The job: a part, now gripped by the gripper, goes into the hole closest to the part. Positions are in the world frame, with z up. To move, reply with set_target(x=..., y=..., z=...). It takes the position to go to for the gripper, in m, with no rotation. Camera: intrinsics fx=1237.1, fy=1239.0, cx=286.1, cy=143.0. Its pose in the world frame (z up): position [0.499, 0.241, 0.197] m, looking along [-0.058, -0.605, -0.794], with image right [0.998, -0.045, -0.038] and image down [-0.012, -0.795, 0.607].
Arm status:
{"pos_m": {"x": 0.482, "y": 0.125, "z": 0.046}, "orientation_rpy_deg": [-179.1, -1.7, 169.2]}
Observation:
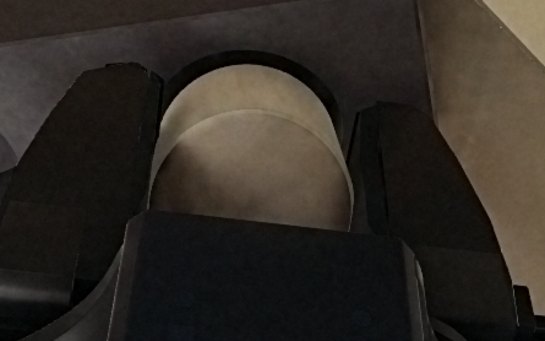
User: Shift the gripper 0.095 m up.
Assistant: set_target(x=0.482, y=0.125, z=0.141)
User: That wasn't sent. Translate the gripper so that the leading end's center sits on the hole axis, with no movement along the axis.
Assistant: set_target(x=0.482, y=0.123, z=0.046)
